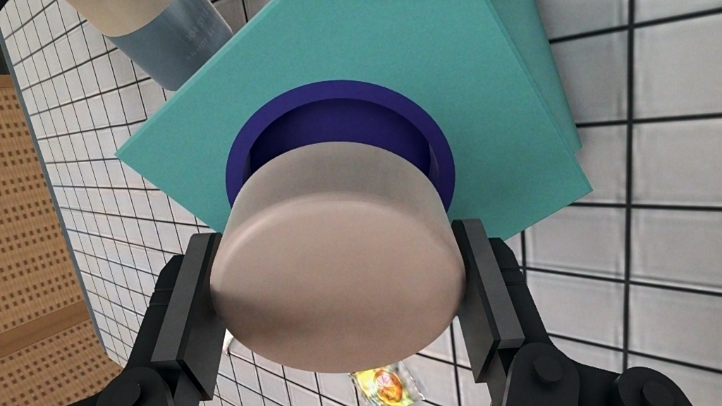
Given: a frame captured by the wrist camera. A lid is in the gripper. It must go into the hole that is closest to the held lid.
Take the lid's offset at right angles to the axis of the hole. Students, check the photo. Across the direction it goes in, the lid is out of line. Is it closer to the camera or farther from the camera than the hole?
Farther
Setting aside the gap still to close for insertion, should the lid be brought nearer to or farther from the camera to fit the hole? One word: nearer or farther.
nearer
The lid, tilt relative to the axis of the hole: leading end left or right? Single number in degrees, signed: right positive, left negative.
0
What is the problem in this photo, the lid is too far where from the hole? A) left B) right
A
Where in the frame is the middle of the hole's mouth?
(342, 192)
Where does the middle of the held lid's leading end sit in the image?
(339, 236)
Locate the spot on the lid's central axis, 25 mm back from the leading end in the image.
(340, 300)
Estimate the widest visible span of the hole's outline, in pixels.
197 px
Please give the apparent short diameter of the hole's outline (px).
166 px
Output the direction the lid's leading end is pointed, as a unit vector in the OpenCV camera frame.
[-0.05, -0.58, 0.81]
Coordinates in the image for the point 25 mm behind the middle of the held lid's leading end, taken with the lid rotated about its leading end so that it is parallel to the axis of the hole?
(340, 299)
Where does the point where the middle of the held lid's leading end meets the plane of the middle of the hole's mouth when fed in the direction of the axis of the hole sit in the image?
(338, 195)
